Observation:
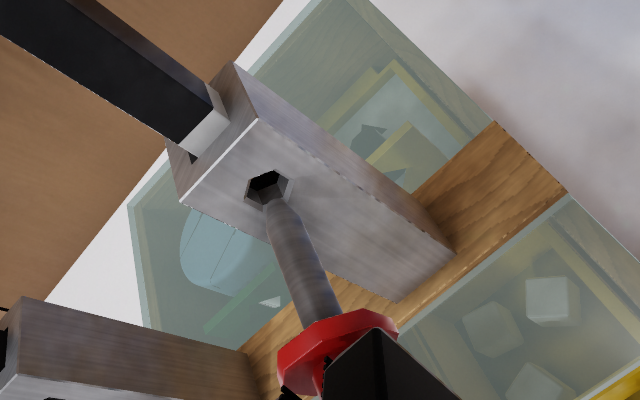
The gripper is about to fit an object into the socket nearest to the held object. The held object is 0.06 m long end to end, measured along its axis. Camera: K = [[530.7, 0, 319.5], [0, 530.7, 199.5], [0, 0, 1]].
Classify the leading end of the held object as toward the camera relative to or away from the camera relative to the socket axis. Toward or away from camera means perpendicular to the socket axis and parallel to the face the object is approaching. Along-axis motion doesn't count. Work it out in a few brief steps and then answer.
Leading end at (275, 204), socket at (268, 190)
Gap along the axis ≈ 5.3 mm
Pushed straight in, it lands at (266, 184)
Its miss has a component of 6.7 px toward the camera
Scale that way ≈ 4.18 px/mm
Offset = 6.7 / 4.18 = 1.6 mm
Final answer: Toward

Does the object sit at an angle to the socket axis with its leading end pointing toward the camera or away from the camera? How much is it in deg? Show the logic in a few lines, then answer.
Leading end at (275, 204)
20 mm back along its center line: (315, 302)
If it were straight, that would be at (314, 296)
The difference has a component of 6.3 px away from the camera
At about 3.97 px/mm, that's 6.3 / 3.97 = 1.6 mm
Its rear end leans asin(1.6 / 20) = 5° that way, so its leading end points toward the camera
Final answer: Toward, 5 degrees
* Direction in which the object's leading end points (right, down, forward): [-0.34, -0.70, 0.63]
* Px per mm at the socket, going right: 5.7
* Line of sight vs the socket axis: 44 degrees
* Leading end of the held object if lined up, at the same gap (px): (277, 210)
